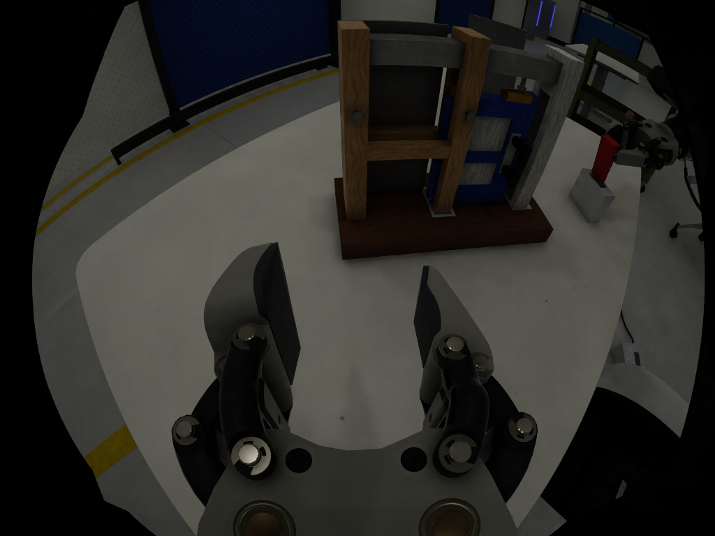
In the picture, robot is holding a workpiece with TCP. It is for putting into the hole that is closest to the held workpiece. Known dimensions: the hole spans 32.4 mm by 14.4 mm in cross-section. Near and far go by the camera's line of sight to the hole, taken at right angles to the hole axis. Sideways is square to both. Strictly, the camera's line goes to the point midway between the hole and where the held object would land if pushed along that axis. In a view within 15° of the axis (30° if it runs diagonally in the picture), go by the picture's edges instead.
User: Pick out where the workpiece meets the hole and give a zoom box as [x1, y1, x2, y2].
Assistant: [550, 100, 650, 200]
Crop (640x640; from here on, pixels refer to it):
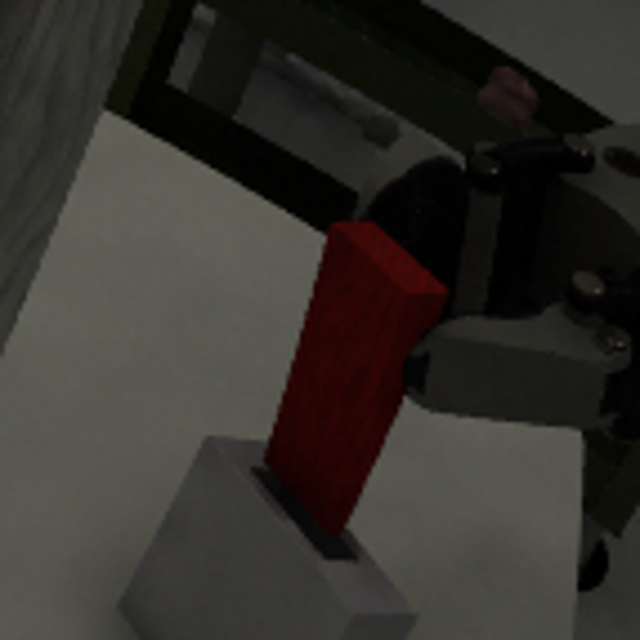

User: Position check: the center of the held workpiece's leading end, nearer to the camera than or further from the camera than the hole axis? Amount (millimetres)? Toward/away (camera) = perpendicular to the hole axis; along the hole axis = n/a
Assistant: Can't tell exactly from this view: somewhere between 4.0 mm nearer and 8.0 mm further. A closer look or another angle would help.

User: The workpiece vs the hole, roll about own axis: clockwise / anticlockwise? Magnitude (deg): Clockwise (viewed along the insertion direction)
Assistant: Anticlockwise, 1.0 deg

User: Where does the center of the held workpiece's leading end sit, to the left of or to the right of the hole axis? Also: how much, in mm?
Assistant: Left, 2.6 mm

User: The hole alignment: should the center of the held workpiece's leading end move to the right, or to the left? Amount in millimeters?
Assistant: Right, 2.6 mm
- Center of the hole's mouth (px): [305, 514]
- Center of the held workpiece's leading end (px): [301, 498]
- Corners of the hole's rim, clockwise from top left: [247, 467], [286, 471], [362, 562], [324, 560]
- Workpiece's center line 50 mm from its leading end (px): [367, 322]
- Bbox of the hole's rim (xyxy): [247, 467, 362, 562]
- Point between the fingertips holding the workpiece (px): [365, 331]
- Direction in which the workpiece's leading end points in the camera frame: [0.17, 0.58, 0.79]
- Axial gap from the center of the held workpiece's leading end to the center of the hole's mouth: 0.9 mm
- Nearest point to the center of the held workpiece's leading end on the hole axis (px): [306, 511]
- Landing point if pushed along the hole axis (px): [300, 501]
